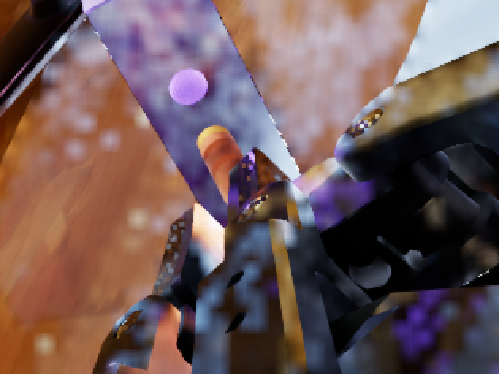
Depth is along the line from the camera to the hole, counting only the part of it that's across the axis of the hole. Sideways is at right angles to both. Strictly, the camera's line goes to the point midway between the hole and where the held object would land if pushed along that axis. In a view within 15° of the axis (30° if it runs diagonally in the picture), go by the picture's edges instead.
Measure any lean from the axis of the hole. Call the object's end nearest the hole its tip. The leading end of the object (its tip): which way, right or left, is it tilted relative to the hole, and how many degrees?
Left, 4°

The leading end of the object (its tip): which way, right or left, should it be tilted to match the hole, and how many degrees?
Right, 4°

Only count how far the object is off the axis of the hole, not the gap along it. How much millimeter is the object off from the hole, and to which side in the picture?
1 mm to the right

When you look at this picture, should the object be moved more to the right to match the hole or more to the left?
left

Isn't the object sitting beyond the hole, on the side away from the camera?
Yes

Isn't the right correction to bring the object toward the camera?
Yes

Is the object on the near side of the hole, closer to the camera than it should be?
No

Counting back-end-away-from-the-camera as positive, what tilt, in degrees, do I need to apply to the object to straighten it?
-7 degrees

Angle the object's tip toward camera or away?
away
